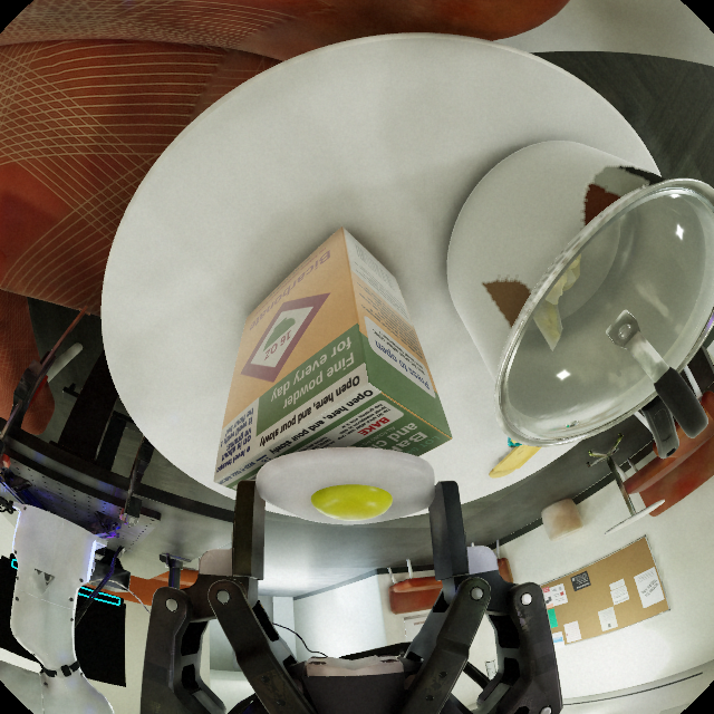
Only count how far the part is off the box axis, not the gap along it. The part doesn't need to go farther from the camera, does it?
No, it doesn't.
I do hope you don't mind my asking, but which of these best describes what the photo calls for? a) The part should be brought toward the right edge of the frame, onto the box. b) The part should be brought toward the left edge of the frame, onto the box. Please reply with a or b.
b
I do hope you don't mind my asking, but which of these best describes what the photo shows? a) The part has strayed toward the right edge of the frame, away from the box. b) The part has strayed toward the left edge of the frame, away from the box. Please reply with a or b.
a
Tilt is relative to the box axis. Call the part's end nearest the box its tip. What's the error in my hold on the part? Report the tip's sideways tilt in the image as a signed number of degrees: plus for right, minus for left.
4°
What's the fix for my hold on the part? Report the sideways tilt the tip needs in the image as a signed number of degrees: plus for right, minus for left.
-4°
